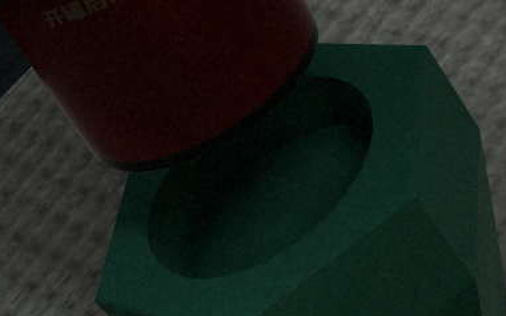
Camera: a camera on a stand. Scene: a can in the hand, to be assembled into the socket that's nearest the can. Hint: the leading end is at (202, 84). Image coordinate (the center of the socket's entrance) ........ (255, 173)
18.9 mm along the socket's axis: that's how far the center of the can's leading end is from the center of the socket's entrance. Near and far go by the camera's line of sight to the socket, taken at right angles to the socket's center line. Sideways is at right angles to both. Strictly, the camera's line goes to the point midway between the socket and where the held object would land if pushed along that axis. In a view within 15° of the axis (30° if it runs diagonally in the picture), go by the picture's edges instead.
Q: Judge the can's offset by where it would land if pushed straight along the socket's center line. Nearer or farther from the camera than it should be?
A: farther
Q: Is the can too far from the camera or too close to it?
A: Too far from the camera, by 9.2 mm.
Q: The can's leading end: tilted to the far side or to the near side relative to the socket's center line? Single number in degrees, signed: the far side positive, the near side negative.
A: -1.1
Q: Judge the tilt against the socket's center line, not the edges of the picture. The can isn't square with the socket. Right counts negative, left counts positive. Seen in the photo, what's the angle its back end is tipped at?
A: -6.2°
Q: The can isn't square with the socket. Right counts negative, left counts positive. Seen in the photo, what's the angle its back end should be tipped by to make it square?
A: 6.2°
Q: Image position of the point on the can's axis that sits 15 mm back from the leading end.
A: (166, 27)
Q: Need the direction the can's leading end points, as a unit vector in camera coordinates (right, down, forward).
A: [0.48, 0.68, 0.56]
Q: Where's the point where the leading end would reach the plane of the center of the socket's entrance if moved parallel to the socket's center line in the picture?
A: (251, 146)
